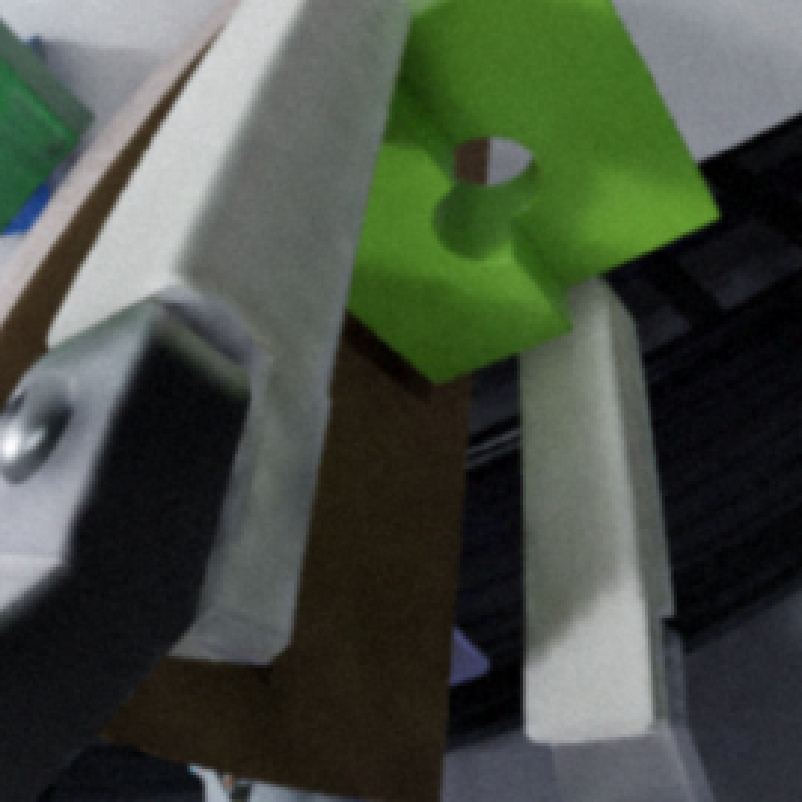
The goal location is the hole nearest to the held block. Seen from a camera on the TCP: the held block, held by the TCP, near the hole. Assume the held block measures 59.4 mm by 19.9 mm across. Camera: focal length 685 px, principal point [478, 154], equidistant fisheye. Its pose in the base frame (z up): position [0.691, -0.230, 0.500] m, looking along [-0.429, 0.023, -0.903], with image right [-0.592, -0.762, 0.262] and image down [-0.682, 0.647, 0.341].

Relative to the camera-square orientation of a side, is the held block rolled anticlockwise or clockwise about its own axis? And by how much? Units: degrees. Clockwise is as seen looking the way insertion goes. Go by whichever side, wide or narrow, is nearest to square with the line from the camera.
35° anticlockwise

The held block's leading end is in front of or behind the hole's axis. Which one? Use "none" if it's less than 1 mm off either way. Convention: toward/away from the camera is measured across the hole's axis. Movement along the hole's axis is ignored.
in front

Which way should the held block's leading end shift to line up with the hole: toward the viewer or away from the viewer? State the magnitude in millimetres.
8.9 mm away

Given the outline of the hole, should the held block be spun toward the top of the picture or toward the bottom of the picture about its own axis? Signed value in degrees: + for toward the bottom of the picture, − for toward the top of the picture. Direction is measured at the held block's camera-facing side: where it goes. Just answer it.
-3

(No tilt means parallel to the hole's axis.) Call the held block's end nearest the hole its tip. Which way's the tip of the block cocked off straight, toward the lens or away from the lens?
Toward

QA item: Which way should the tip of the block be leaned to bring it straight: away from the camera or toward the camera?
The tip should be leaned 6° away from the camera.

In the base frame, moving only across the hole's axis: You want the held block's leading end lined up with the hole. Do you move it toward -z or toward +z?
-z

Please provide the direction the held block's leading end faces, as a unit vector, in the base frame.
[0.08, 0.94, -0.33]

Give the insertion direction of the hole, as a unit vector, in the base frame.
[0.00, 0.92, -0.40]

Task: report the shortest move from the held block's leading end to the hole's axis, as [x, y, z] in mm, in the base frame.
[-7.9, -2.2, -5.2]

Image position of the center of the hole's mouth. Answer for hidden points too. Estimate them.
[335, 282]

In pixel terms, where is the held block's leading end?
[341, 255]

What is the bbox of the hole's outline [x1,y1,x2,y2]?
[198, 142, 439, 407]

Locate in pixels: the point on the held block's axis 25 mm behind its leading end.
[461, 195]

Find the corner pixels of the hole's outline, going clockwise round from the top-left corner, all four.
[239, 142], [439, 327], [429, 407], [198, 217]

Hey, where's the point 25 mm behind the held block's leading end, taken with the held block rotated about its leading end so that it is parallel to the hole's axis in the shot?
[453, 193]

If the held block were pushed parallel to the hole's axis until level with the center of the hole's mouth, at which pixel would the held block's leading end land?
[300, 278]

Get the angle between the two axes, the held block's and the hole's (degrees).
6
